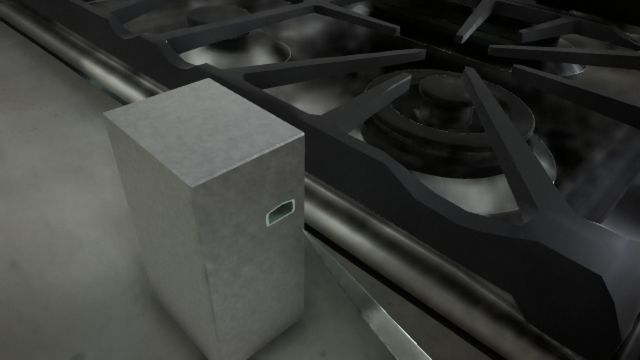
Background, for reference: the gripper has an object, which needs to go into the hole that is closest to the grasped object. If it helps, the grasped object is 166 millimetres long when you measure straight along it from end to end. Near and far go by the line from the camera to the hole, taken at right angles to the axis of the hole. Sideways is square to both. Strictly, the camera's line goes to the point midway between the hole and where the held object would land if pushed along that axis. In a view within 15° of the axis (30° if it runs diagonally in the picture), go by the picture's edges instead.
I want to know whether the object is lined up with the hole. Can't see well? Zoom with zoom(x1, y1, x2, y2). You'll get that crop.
zoom(230, 170, 370, 310)
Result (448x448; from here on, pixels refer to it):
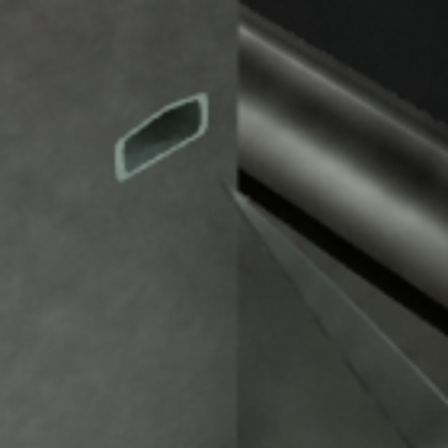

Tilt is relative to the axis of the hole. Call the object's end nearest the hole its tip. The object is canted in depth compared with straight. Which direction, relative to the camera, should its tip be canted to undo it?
Away from the camera

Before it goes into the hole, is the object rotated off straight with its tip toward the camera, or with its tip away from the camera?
It's rotated with its tip toward the camera.

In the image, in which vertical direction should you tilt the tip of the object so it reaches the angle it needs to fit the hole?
Down

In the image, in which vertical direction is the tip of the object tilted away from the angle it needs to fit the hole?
Up

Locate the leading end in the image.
(218, 178)

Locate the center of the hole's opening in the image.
(162, 133)

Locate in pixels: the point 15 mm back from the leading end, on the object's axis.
(331, 308)

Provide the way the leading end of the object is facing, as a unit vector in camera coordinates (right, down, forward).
[-0.65, -0.68, 0.34]

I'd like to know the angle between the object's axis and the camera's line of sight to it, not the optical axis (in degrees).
73

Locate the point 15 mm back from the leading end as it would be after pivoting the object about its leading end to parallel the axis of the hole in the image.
(341, 271)

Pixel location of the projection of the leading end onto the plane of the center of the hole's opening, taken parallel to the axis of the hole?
(161, 136)

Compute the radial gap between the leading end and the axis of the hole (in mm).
0.3
